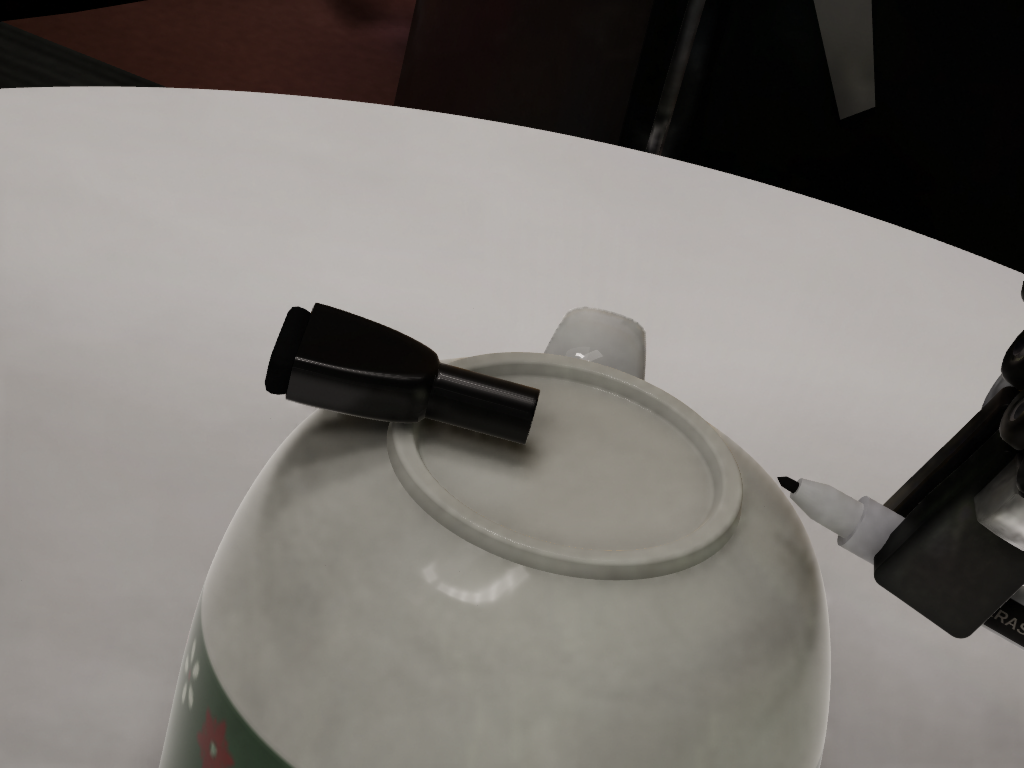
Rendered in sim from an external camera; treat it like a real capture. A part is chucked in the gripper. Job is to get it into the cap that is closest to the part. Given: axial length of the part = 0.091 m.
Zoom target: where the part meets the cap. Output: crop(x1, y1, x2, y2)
crop(440, 198, 1010, 768)
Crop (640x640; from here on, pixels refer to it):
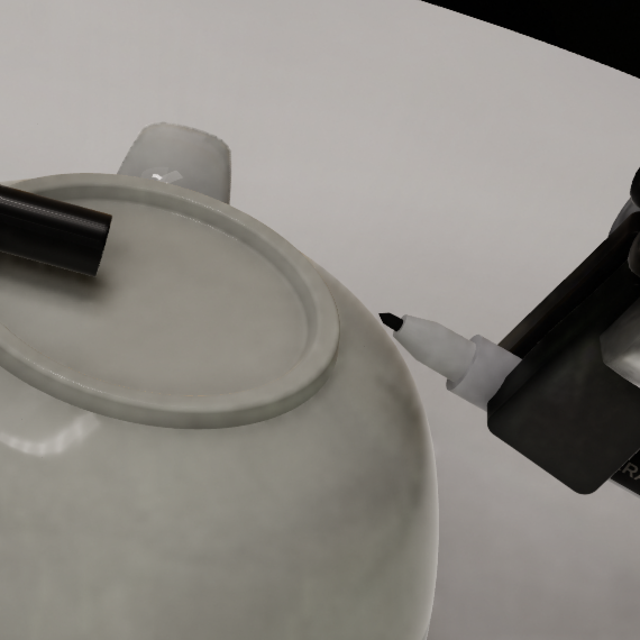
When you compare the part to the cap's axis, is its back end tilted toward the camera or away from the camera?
Away
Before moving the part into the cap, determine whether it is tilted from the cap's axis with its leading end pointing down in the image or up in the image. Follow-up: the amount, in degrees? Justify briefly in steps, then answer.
Leading end at [378, 313]
30 mm back along its center line: [537, 404]
If it were straight, that would be at [563, 363]
The difference has a component of 46.6 px down in the image
At about 6.36 px/mm, that's 46.6 / 6.36 = 7.3 mm
Its back end leans asin(7.3 / 30) = 14° that way, so its leading end points up in the image
=> 14 degrees up
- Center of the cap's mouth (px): [104, 246]
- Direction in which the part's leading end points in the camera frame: [-0.85, -0.49, -0.19]
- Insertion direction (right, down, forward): [-0.96, -0.26, 0.02]
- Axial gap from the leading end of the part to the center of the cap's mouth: 44.2 mm
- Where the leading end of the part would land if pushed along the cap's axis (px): [106, 239]
